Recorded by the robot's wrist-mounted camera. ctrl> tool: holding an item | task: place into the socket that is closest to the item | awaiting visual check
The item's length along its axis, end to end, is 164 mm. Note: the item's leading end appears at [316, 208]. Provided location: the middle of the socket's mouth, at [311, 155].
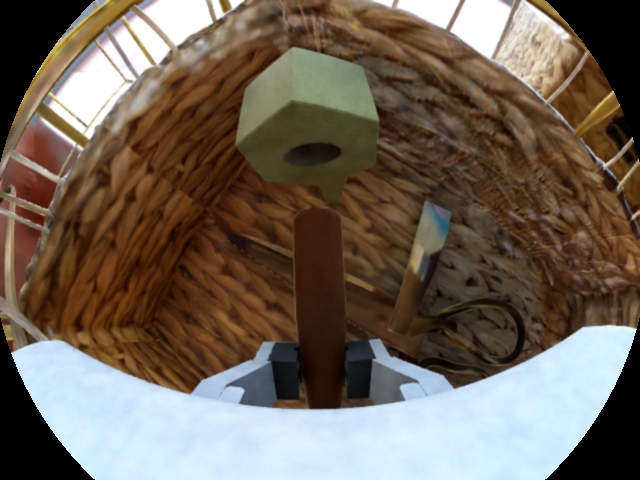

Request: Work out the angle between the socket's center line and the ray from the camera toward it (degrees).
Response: 55.7 degrees

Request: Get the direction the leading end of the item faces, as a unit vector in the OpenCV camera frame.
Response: [-0.03, -1.00, -0.04]

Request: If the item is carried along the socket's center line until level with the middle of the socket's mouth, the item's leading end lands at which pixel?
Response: [312, 148]

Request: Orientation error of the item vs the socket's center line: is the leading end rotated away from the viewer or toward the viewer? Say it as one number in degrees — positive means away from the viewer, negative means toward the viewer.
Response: -15.2

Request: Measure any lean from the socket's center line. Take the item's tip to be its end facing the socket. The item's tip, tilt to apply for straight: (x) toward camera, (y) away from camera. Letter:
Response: y

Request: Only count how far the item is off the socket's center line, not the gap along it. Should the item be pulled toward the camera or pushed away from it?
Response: pushed

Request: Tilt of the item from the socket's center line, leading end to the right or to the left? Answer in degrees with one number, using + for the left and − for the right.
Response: -1.7

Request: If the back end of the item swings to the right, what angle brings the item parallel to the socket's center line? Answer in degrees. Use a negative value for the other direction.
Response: 1.7
